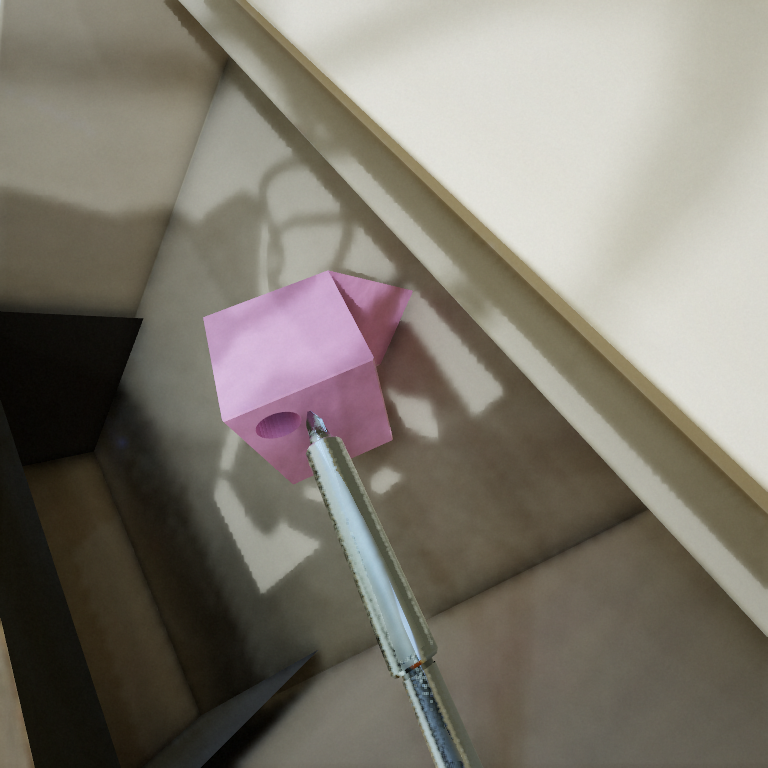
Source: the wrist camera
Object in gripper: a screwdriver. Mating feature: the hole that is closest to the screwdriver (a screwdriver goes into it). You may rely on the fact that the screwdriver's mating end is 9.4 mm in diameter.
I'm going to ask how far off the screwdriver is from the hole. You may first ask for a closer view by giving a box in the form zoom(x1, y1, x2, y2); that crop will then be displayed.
zoom(180, 330, 390, 540)
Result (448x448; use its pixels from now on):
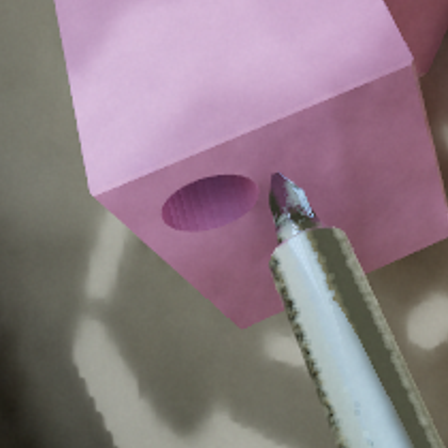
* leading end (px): (275, 174)
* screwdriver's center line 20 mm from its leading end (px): (335, 316)
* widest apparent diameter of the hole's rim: 101 px
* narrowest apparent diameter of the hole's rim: 51 px
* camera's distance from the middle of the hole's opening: 10.4 cm
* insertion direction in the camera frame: [-0.39, -0.75, 0.53]
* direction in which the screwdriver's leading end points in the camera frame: [-0.44, -0.72, 0.53]
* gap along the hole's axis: 3.9 mm
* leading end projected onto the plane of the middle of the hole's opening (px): (266, 150)
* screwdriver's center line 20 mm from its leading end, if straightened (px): (326, 320)

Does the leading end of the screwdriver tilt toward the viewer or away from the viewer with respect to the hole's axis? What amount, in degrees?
away, 1°

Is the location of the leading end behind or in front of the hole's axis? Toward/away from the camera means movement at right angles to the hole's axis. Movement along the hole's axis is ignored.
in front

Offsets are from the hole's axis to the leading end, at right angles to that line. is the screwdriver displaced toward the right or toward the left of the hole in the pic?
toward the right

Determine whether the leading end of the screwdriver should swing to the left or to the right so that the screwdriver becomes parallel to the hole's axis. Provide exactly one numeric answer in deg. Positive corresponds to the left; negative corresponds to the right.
-3

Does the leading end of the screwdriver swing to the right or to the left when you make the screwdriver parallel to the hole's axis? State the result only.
right
